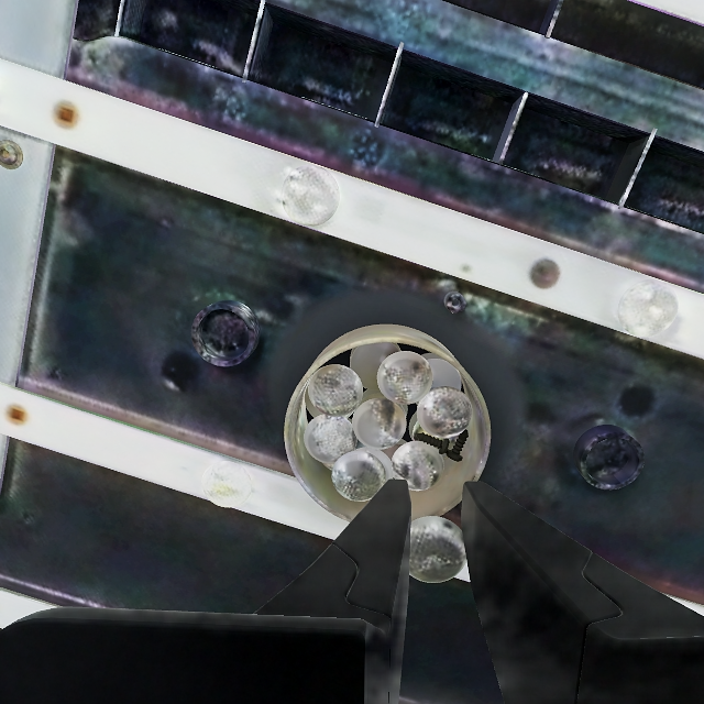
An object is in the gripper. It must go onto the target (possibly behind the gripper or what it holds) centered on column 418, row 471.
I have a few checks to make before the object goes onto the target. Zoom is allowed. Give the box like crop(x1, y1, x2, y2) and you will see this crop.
crop(340, 400, 570, 630)
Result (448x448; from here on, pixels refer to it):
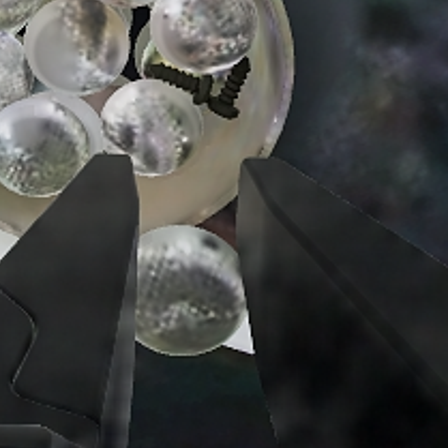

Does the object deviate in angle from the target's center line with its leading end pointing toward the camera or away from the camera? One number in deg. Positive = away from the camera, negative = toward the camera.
2
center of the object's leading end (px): (179, 285)
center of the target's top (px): (152, 138)
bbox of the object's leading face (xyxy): [110, 223, 249, 346]
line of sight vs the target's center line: 28°
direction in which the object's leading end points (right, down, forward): [0.07, -0.22, 0.97]

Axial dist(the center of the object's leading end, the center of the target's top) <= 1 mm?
no
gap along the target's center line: 34.6 mm
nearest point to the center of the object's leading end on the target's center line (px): (175, 284)
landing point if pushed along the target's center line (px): (155, 139)
